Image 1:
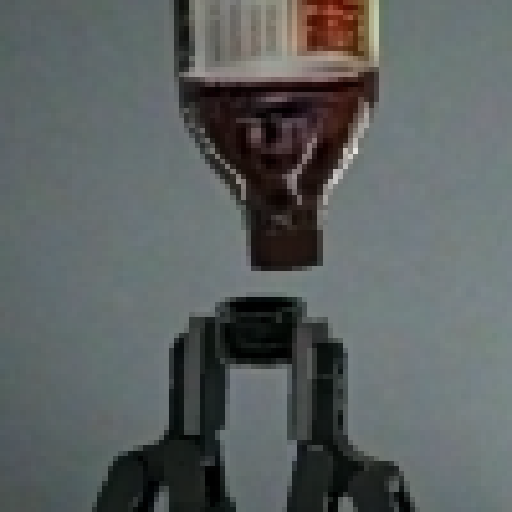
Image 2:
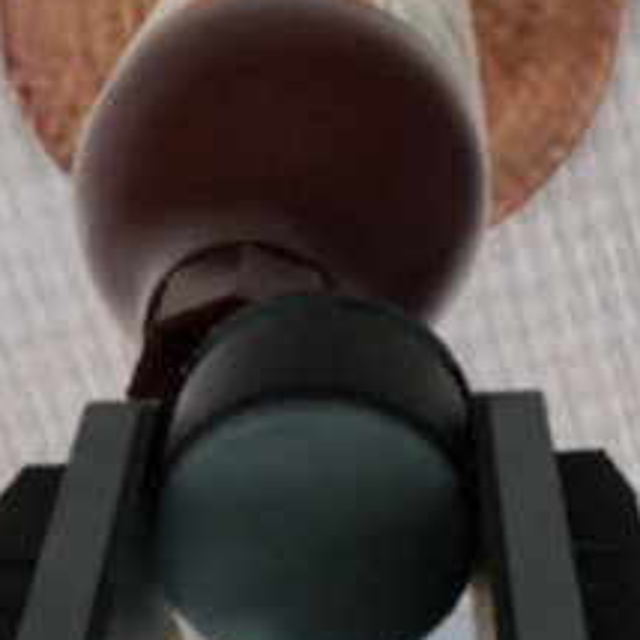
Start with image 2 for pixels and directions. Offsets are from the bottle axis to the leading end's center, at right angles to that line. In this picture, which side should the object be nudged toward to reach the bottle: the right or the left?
It should be nudged toward the left.

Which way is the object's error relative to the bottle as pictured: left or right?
Right

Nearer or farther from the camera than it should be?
nearer

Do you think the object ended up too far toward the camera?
Yes
